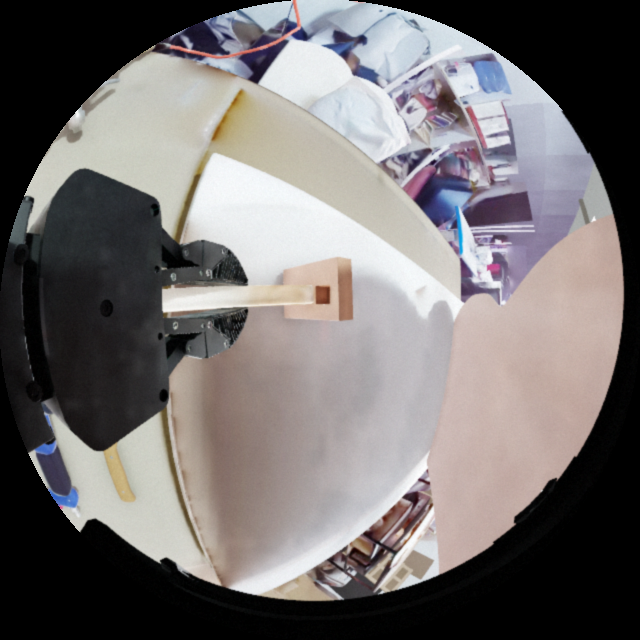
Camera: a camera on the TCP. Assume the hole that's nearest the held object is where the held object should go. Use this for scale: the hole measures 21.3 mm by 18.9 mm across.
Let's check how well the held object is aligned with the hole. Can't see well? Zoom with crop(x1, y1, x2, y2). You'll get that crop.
crop(230, 240, 370, 380)
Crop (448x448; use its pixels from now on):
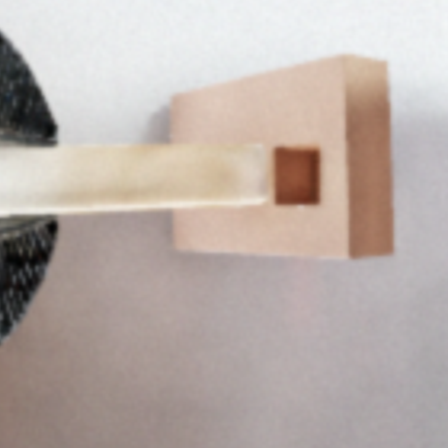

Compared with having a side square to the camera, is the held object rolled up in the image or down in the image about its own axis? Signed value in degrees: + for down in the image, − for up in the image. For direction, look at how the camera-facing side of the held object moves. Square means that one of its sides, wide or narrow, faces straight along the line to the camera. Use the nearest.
-6.5

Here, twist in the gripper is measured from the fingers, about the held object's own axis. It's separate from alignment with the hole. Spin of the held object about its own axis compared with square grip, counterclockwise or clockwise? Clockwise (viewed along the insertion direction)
counterclockwise

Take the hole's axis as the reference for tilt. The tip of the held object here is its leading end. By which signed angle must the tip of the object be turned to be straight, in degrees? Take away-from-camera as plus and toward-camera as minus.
+11.5°

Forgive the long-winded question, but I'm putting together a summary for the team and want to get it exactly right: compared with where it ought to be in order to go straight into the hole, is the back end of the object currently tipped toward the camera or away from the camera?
Away

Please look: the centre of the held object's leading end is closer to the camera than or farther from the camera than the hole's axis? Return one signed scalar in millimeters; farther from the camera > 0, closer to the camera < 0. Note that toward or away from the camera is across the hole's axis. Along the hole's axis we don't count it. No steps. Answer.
14.8

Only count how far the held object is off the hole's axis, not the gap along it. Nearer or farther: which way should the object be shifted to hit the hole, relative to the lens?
Nearer

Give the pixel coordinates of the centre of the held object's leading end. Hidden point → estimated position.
(253, 176)

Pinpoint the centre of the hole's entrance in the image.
(296, 174)

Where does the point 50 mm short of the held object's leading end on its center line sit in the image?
(102, 179)

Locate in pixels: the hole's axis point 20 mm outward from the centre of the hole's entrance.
(245, 174)

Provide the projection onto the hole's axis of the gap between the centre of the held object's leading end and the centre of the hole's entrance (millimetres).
4.8 mm

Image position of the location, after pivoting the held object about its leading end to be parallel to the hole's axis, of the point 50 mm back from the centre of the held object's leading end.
(115, 176)

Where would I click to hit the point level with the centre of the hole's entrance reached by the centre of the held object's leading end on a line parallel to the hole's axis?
(265, 176)
